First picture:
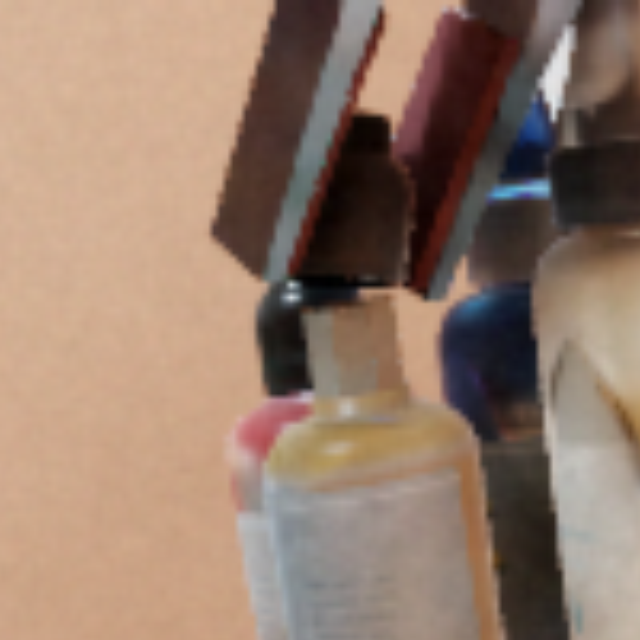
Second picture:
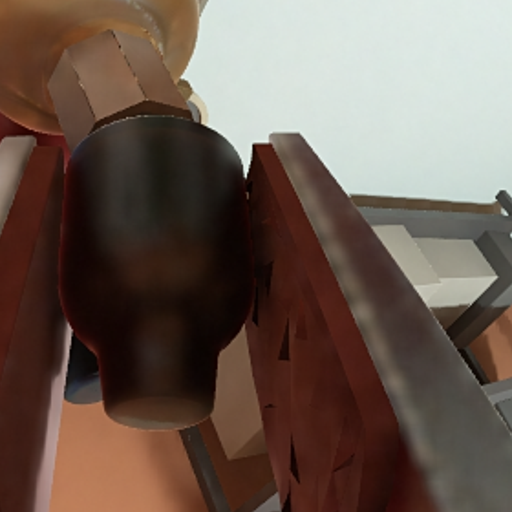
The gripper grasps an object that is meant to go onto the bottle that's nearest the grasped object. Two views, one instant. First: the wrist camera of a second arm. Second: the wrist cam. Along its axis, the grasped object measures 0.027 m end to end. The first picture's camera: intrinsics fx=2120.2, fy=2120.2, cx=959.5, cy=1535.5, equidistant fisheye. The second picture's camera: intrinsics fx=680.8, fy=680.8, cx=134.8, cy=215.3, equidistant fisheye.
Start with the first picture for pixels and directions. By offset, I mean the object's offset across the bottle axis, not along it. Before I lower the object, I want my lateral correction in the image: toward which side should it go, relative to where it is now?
The right.
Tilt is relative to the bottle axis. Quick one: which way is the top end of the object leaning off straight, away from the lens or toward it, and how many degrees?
Away from the lens, 11°
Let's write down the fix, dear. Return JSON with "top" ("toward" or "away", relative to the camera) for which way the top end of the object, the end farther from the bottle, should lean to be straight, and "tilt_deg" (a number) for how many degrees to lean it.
{"top": "toward", "tilt_deg": 11}
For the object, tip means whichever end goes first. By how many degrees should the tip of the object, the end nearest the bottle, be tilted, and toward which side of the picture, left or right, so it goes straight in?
14° to the right
